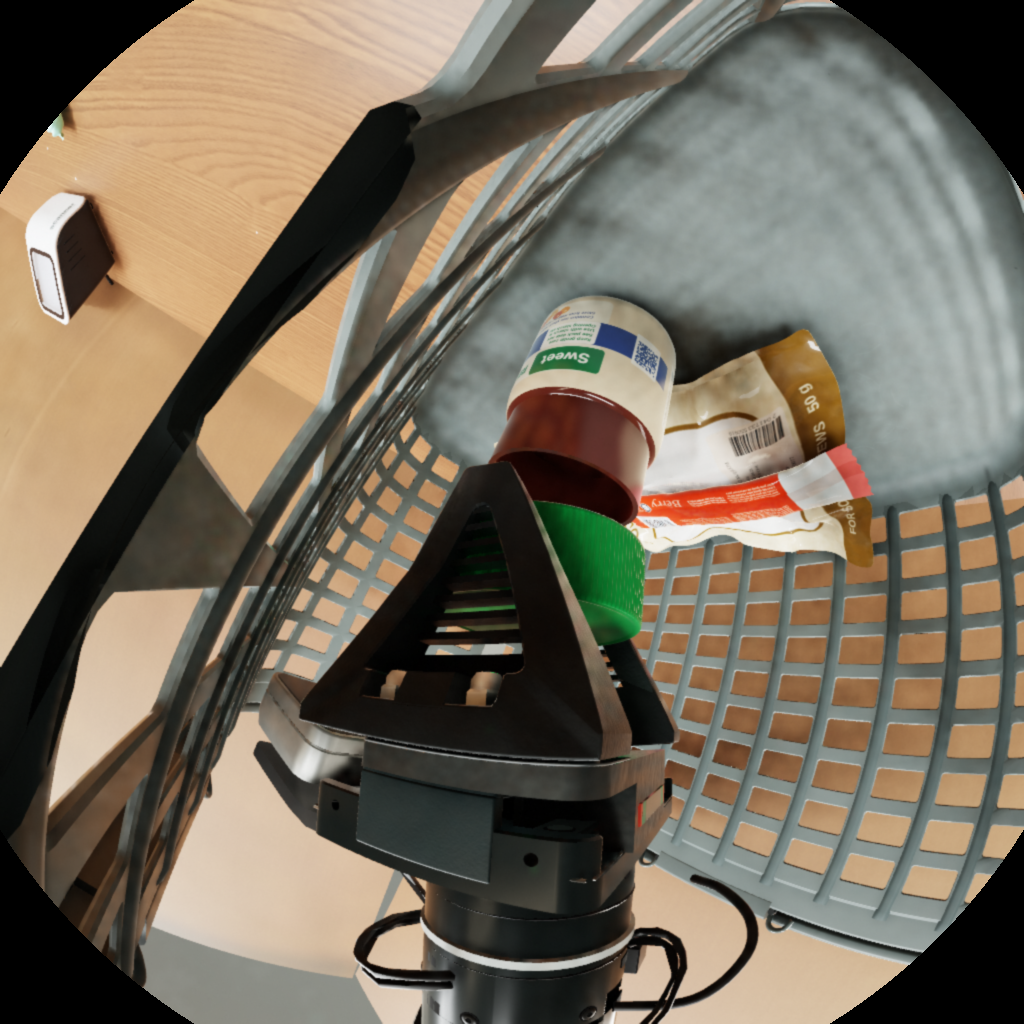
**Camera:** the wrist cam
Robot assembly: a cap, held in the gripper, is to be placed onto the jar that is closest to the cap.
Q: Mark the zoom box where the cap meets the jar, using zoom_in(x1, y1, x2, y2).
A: zoom_in(380, 330, 710, 660)
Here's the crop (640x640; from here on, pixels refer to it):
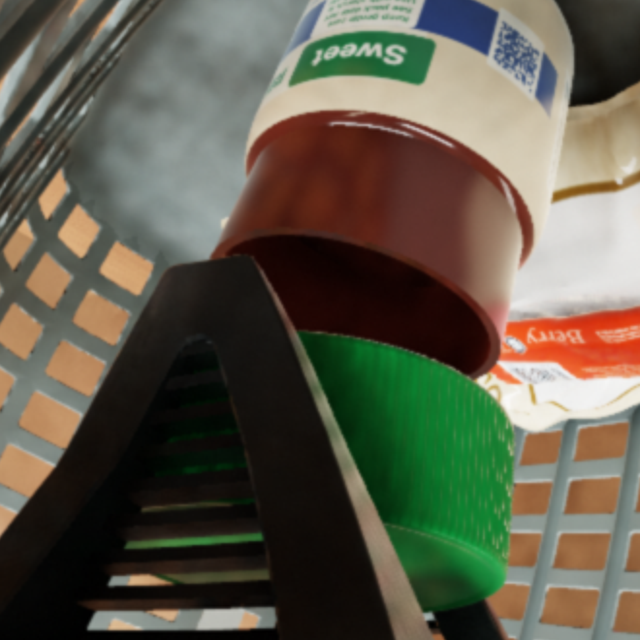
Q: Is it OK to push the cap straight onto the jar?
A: No. Tilt the cap's tail end 11.8° to the left and 8.0° away from the viewer, pivoting on its leading end. Move the cap 1 mm to the left and 8 mm away from the viewer. Then guide it straight on.
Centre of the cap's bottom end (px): (314, 433)
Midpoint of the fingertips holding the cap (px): (323, 375)
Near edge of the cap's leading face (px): (343, 333)
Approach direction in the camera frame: [0.35, -0.87, 0.35]
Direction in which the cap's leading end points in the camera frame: [0.14, -0.86, 0.48]
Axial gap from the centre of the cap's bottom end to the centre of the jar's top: 26 mm
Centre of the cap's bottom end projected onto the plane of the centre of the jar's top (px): (360, 303)
